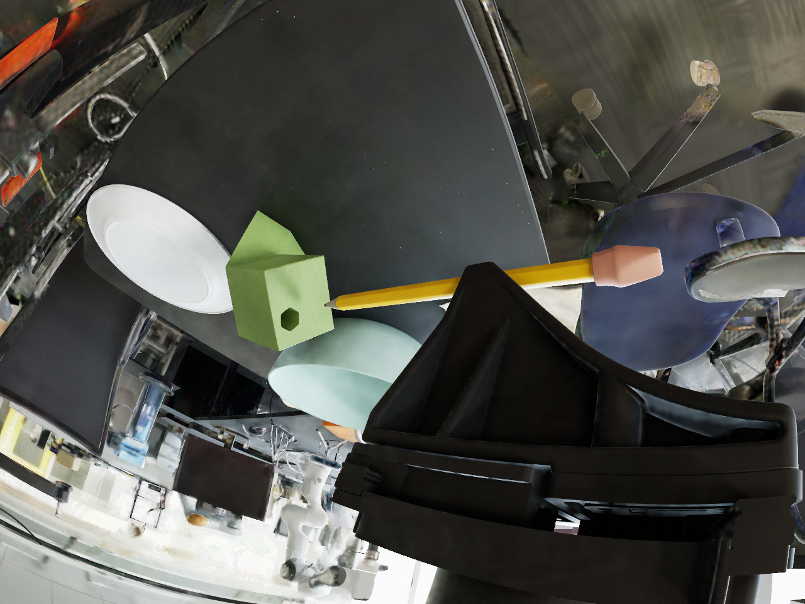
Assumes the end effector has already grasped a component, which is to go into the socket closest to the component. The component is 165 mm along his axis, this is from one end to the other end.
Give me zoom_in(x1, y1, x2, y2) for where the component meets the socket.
zoom_in(260, 240, 380, 360)
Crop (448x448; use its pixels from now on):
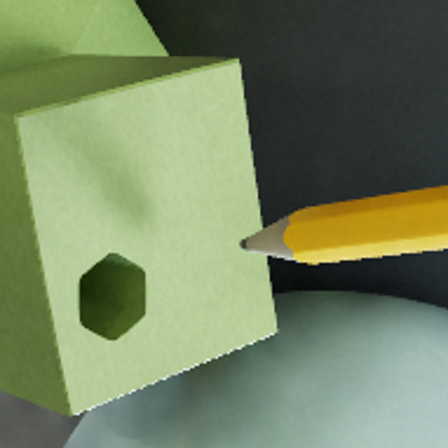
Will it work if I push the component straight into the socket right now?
No. Tilt the component's tail end 10.8° toward the bottom of the picture and 3.0° to the far side, pivoting on its leading end. Shift the component 11.7 mm toward the bottom of the picture and 8.1 mm to the near side. Then slide it straight in.
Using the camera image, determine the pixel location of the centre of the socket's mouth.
(112, 297)
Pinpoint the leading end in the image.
(242, 244)
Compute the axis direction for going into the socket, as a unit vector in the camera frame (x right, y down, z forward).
[-0.76, -0.10, 0.64]
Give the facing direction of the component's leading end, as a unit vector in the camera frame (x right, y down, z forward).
[-0.75, 0.09, 0.65]
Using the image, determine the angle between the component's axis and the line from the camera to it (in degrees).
38.0
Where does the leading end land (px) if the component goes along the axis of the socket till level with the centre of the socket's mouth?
(169, 231)
